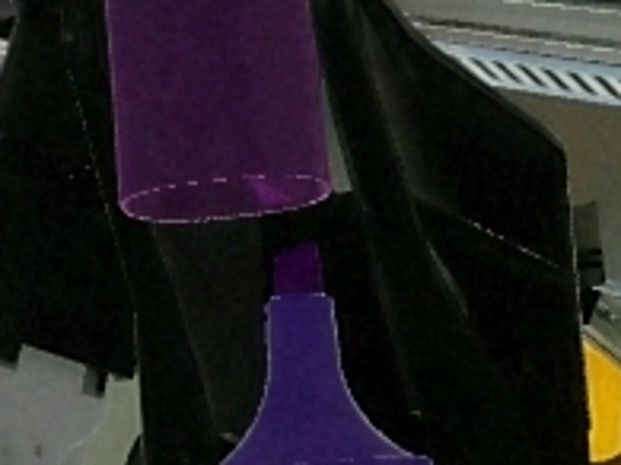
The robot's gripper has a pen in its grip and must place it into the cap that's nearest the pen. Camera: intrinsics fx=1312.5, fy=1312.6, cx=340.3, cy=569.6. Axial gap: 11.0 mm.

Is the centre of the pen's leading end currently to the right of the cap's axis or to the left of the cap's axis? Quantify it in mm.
right, 8 mm
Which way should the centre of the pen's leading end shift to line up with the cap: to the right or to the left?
left
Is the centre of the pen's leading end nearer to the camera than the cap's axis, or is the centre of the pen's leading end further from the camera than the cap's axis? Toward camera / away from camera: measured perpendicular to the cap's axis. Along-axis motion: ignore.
nearer
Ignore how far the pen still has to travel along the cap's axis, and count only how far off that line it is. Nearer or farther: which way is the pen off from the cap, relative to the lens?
Nearer
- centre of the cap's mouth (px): (226, 199)
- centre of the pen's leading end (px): (296, 242)
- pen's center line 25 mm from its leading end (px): (312, 461)
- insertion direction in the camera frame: [-0.09, -1.00, 0.02]
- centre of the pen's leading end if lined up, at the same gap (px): (233, 284)
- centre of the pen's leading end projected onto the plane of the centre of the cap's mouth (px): (287, 147)
